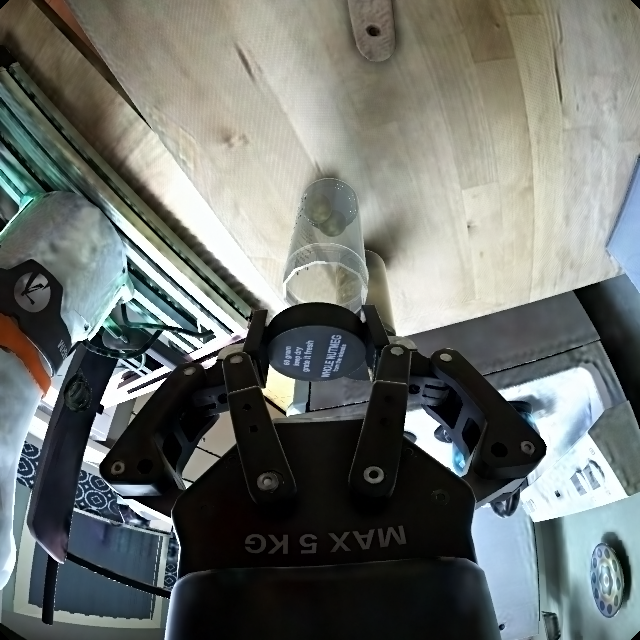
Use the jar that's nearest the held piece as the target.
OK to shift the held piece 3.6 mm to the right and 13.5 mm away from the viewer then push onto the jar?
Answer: No. That move goes the wrong way. Tilt the held piece's rear end 4° to the left, pivoting on its leading end. Shift the held piece 3.6 mm to the right and 13.5 mm toward the viewer. Then slide it straight on.
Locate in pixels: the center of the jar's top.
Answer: (325, 294)
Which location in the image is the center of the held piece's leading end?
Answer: (316, 335)
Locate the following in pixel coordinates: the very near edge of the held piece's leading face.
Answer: (317, 301)
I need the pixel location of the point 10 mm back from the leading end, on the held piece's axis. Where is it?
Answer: (316, 351)
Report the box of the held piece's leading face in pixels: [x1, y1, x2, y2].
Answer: [267, 301, 364, 362]
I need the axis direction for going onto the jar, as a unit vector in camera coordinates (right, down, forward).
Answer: [0.04, -0.75, 0.66]
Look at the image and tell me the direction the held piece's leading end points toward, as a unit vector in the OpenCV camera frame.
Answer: [-0.03, -0.76, 0.65]
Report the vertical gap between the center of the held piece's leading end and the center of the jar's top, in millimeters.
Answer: 16.4
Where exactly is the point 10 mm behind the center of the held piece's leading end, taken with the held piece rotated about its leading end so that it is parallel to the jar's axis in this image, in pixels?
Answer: (315, 351)
